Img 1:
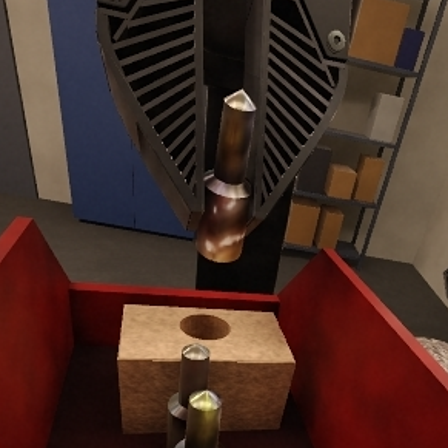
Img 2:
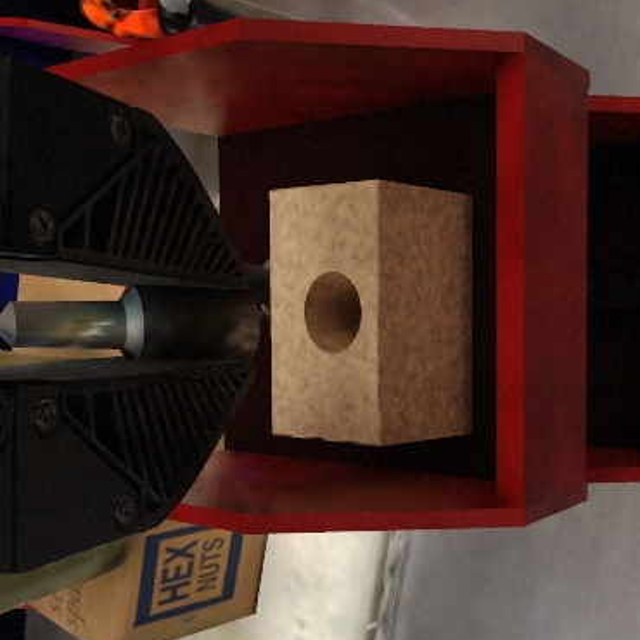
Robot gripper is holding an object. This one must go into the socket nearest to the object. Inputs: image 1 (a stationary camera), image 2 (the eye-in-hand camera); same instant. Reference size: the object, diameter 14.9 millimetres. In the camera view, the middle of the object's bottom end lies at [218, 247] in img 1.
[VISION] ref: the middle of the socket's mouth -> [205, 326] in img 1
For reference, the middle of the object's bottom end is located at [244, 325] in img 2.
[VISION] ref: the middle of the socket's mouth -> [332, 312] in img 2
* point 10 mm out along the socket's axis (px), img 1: [207, 301]
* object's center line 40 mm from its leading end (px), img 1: [239, 111]
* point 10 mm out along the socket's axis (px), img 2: [297, 312]
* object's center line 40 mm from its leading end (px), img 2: [21, 324]
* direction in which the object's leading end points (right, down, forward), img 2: [0.78, -0.04, 0.63]
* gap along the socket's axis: 27 mm
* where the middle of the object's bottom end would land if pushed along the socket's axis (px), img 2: [346, 325]
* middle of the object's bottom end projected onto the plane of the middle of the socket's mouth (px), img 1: [211, 320]
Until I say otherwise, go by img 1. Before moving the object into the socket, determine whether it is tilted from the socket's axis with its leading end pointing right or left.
left
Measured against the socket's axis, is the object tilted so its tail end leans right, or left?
right
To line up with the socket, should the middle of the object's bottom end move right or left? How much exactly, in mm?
left, 2 mm
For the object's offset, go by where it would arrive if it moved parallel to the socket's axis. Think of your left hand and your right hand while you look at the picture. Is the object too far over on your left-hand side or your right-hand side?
It's too far over on the right-hand side.
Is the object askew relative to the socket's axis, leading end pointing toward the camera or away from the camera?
away
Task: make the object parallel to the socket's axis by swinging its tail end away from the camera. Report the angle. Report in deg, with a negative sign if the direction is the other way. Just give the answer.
16
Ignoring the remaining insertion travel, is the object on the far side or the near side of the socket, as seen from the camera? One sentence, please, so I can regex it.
It is on the far side.
